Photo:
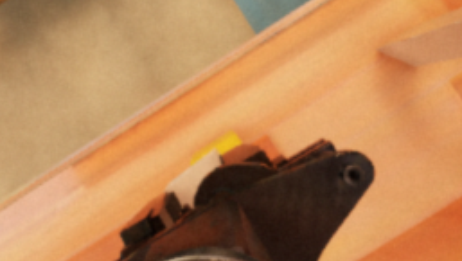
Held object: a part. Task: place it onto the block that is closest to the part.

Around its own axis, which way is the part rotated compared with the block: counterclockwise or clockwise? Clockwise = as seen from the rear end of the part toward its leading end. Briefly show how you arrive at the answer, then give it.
Across its leading end, its midline runs from (186, 208) to (234, 171)
Matched to the block, that would run from (185, 205) to (235, 174)
So it's rolled about 5° counterclockwise
=> counterclockwise
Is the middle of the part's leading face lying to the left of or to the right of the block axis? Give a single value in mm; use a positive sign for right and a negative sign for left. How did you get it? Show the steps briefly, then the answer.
Leading end at (210, 190), block at (227, 171)
Gap along the axis ≈ 18.4 mm
Pushed straight on, it lands at (210, 181)
Its miss has a component of 17.3 px left
Scale that way ≈ 1.89 px/mm
Offset = 17.3 / 1.89 = 9.2 mm
=> -9.2
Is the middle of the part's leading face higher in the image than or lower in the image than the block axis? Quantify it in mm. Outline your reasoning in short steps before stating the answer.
Leading end at (210, 190), block at (227, 171)
Gap along the axis ≈ 18.4 mm
Pushed straight on, it lands at (210, 181)
Its miss has a component of 9.5 px toward the bottom of the picture
Scale that way ≈ 1.91 px/mm
Offset = 9.5 / 1.91 = 5.0 mm
=> 5.0 mm lower
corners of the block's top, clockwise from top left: (188, 162), (235, 133), (266, 181), (218, 211)
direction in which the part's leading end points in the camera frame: [0.10, 0.08, 0.99]
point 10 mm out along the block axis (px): (228, 175)
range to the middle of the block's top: 18.6 cm
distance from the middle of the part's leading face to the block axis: 10.4 mm
